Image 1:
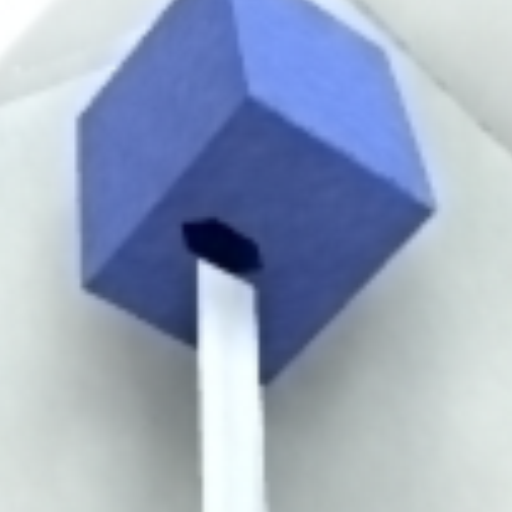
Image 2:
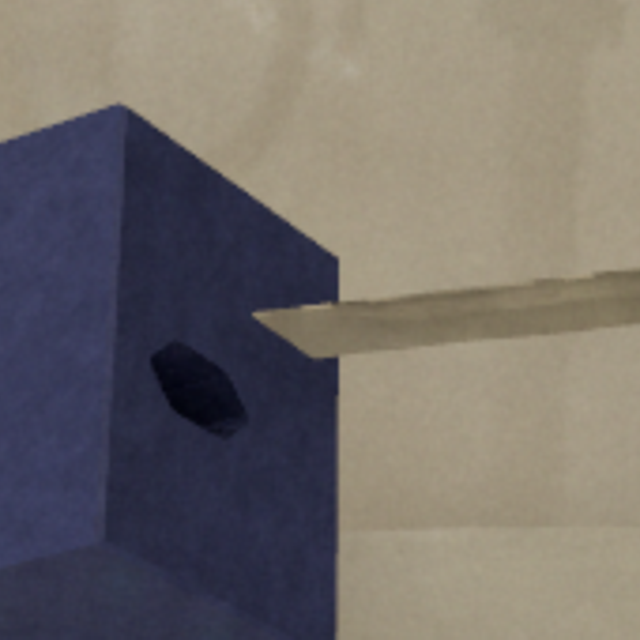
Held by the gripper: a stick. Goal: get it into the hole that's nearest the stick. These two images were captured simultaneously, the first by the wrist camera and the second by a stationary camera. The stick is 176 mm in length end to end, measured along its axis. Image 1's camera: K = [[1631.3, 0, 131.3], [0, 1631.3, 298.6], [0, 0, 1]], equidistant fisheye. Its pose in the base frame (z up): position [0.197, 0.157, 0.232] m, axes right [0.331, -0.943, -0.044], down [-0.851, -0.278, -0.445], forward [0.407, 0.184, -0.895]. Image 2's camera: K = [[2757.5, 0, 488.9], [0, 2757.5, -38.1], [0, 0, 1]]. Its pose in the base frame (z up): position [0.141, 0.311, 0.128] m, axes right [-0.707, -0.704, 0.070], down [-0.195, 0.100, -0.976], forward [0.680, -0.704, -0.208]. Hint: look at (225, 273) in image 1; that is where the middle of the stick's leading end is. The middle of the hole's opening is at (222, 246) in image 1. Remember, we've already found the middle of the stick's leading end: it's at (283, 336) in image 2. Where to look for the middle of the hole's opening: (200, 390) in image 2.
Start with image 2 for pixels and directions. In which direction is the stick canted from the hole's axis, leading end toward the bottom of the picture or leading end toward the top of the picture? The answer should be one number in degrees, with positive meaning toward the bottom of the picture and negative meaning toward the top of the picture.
-8
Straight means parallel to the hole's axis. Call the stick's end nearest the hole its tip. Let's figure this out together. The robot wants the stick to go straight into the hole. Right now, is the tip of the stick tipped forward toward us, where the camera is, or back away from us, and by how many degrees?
Back away from us, 2 degrees.
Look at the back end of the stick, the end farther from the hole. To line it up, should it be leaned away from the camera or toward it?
Away
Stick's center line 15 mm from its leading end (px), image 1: (229, 367)
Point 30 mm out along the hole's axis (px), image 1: (245, 407)
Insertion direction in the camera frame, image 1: [-0.04, -0.62, 0.79]
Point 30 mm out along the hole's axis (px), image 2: (553, 292)
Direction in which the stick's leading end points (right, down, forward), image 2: [-0.88, 0.15, 0.45]
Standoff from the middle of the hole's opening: 8 mm
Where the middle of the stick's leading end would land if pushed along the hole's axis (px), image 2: (188, 363)
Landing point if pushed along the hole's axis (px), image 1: (220, 232)
